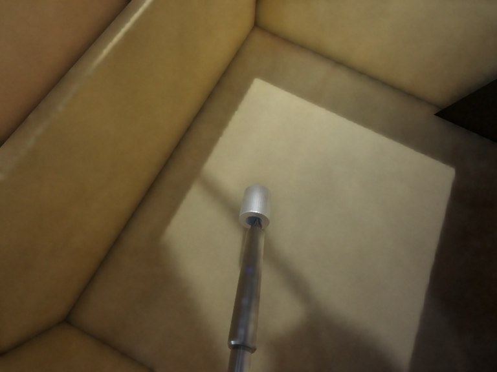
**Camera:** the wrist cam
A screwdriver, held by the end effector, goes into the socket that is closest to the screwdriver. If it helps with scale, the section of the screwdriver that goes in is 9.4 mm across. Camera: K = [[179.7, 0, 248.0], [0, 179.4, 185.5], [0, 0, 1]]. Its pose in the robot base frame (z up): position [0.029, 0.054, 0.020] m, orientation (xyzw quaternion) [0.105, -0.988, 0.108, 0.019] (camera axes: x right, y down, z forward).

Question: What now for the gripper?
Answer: Tilt the screwdriver's back end 11° farther from the camera, pivoting on its leading end. Shift the screwdriver 2 mm left and 4 mm farther from the camera. Then slide it straight in.
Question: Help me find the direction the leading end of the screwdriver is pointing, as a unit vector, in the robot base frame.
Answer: [-0.02, -0.73, -0.69]
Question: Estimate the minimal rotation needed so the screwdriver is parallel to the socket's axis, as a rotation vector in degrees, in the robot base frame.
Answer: [-11, -1, 1]
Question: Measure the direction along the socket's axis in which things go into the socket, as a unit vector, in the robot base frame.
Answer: [0.00, -0.84, -0.54]
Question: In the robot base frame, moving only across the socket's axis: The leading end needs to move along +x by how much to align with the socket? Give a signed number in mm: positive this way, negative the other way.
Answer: 1
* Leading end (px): (257, 218)
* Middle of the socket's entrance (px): (253, 221)
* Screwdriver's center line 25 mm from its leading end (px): (252, 255)
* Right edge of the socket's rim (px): (262, 222)
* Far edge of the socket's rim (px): (253, 226)
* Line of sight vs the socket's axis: 55°
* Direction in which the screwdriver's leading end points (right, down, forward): [0.13, -0.55, 0.83]
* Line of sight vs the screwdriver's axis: 44°
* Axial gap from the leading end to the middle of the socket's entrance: 0 mm
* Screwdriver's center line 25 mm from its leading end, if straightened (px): (252, 260)
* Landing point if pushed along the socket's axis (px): (257, 218)
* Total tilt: 11°
